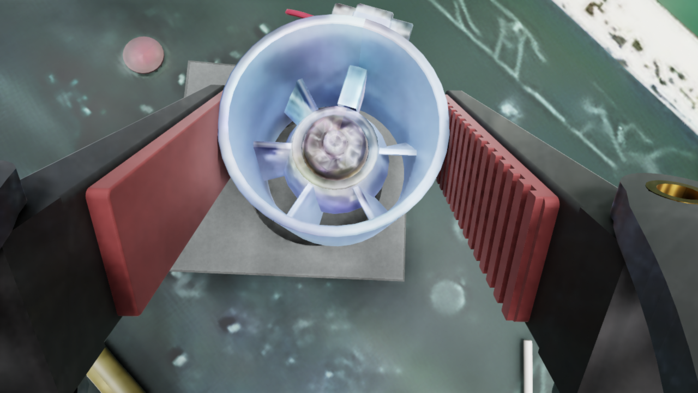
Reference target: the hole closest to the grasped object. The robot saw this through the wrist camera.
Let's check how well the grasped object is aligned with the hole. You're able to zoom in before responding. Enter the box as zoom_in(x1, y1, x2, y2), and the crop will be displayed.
zoom_in(130, 0, 470, 340)
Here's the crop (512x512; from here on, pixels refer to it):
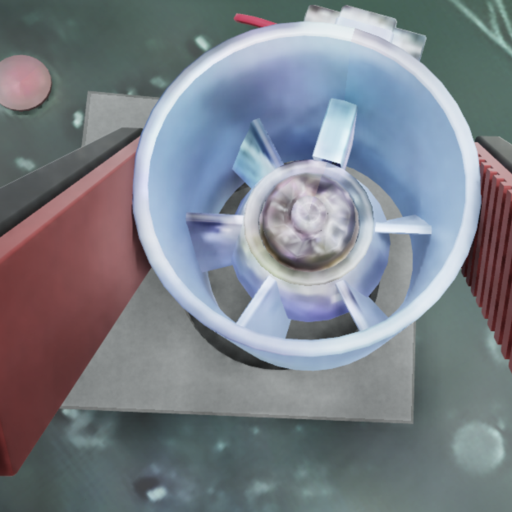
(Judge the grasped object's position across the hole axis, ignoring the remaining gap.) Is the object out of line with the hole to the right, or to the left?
right
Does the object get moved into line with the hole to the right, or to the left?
left
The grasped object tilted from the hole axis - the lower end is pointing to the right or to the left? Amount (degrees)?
5 deg right
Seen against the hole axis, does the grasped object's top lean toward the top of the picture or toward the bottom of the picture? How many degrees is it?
1 deg up
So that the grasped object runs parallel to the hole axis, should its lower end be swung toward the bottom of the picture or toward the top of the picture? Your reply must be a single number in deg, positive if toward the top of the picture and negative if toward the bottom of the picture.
+1
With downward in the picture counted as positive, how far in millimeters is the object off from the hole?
+3 mm
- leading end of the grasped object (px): [310, 257]
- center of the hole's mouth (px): [279, 266]
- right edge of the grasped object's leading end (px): [422, 258]
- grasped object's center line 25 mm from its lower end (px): [309, 230]
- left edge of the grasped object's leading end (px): [197, 257]
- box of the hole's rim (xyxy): [175, 168, 380, 370]
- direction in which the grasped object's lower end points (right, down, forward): [-0.02, 0.17, 0.99]
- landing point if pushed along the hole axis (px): [302, 278]
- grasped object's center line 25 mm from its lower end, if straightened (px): [320, 232]
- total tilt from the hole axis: 5 deg
